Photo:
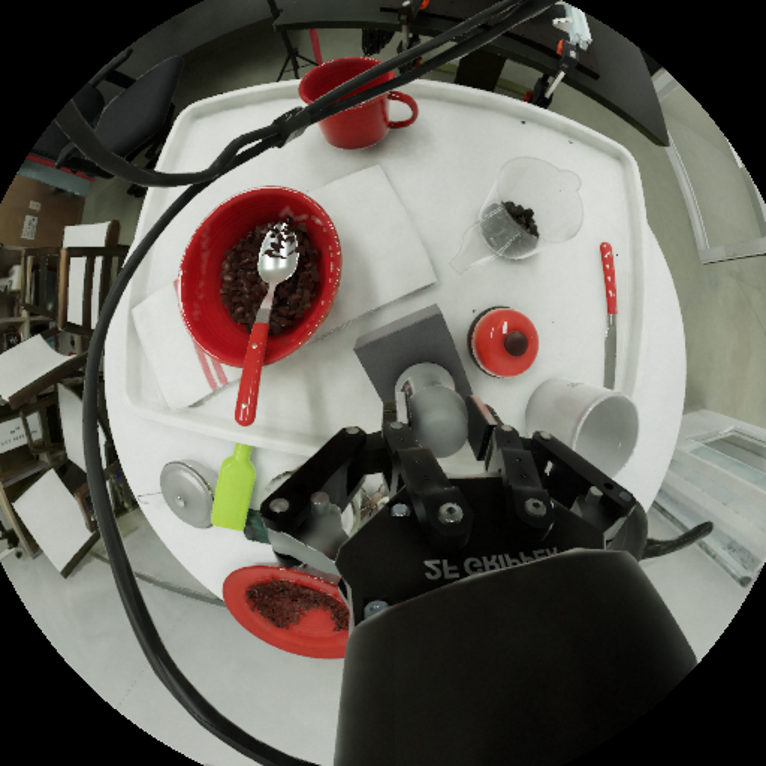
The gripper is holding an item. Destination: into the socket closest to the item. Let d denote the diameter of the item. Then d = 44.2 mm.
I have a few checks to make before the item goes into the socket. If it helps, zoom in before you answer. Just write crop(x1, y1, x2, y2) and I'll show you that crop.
crop(310, 300, 490, 480)
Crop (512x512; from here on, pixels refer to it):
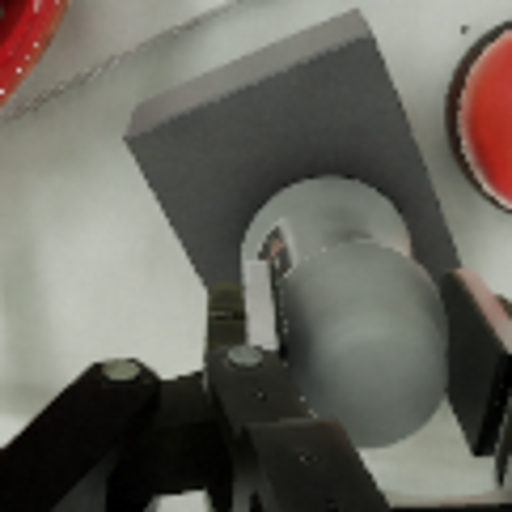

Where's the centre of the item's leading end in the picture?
(326, 259)

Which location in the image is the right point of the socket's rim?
(411, 240)

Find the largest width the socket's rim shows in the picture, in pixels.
170

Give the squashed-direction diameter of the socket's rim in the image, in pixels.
150

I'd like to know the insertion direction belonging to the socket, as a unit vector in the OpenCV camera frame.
[0.05, -0.46, 0.89]

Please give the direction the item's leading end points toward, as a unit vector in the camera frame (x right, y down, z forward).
[0.00, -0.31, 0.95]

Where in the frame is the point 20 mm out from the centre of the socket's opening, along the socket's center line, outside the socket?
(333, 293)

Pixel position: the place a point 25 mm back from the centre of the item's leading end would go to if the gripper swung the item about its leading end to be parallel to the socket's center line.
(334, 312)

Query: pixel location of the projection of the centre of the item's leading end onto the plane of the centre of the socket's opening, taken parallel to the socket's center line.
(324, 247)

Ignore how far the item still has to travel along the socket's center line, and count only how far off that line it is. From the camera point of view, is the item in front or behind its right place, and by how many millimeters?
In front, 2.2 mm

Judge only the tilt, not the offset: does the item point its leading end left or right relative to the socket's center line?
left

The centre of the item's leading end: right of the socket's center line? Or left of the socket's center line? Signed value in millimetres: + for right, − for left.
-0.6

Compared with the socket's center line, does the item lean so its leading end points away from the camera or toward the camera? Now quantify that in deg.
9° away

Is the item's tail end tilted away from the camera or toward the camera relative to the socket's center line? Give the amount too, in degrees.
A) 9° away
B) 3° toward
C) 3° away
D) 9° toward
D
